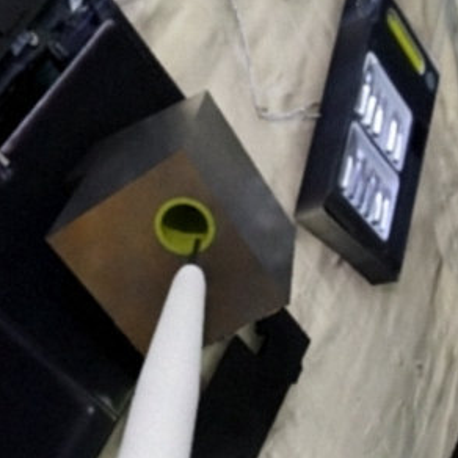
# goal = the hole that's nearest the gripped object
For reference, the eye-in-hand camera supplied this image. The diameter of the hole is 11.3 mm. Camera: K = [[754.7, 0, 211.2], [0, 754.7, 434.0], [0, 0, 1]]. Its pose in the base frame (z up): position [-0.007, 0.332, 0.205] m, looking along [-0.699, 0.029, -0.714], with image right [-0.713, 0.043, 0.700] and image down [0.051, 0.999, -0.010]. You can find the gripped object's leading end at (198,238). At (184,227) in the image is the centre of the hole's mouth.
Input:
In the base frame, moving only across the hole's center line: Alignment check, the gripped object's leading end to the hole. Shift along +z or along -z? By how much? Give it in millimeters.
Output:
-z, 2.2 mm

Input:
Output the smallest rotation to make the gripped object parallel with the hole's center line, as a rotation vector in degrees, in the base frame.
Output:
[-2, 3, 0]

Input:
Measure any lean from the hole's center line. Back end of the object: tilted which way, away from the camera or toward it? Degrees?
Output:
Toward the camera, 3°

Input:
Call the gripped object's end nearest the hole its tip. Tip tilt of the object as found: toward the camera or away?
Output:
As found, the tip is tilted 3° away from the camera.

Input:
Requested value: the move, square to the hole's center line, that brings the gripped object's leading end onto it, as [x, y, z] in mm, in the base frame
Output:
[2.8, -1.4, -2.2]

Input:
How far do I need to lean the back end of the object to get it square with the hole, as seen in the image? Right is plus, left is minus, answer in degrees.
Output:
-2°

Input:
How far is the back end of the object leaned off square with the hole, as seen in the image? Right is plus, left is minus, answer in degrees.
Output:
2°

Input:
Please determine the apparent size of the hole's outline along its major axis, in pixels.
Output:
49 px

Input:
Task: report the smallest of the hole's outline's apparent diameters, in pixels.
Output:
44 px

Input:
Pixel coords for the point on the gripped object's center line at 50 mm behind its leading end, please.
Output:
(174,355)

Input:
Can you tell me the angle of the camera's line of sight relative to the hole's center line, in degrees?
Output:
26°

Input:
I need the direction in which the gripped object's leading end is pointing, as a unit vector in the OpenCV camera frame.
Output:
[0.07, -0.62, 0.78]

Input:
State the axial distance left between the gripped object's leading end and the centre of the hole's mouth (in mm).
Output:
2.6 mm

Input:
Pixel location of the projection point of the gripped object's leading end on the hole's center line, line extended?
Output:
(182,232)

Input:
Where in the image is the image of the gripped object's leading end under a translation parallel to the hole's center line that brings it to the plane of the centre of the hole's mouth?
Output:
(200,233)
